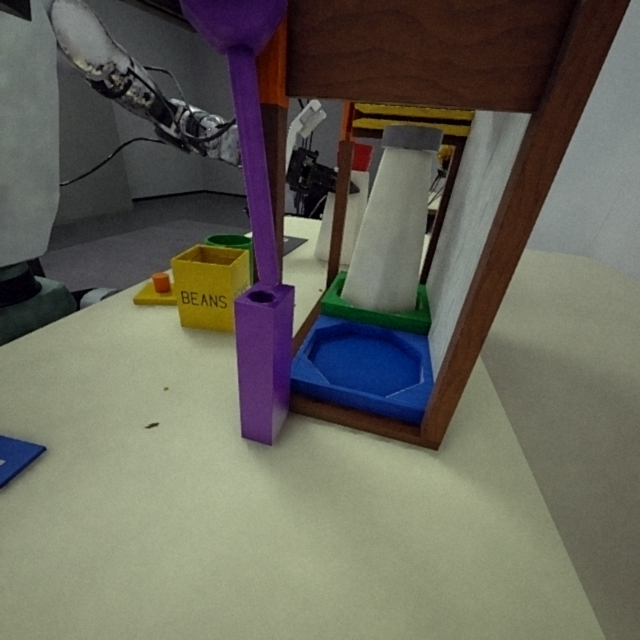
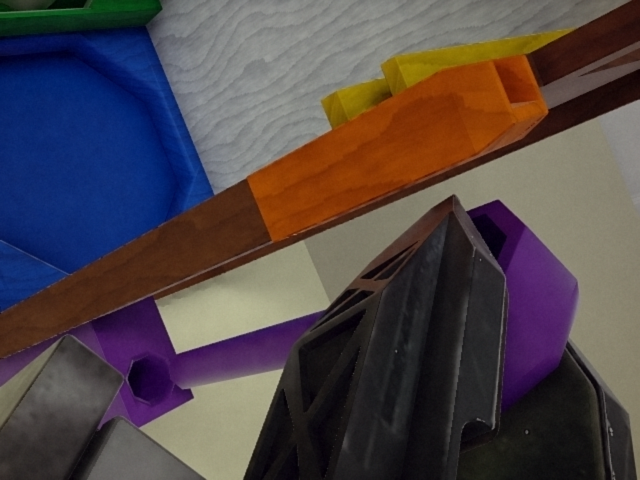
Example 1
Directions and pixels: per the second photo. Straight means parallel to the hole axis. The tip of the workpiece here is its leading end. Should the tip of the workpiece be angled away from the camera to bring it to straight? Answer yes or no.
no

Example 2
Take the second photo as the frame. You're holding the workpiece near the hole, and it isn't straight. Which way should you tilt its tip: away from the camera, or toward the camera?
toward

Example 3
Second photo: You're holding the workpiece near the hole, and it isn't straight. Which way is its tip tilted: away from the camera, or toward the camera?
away

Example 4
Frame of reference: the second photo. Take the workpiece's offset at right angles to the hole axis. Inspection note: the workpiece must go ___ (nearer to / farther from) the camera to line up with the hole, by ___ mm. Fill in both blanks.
Nearer to, 5 mm

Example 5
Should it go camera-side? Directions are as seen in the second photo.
Yes.
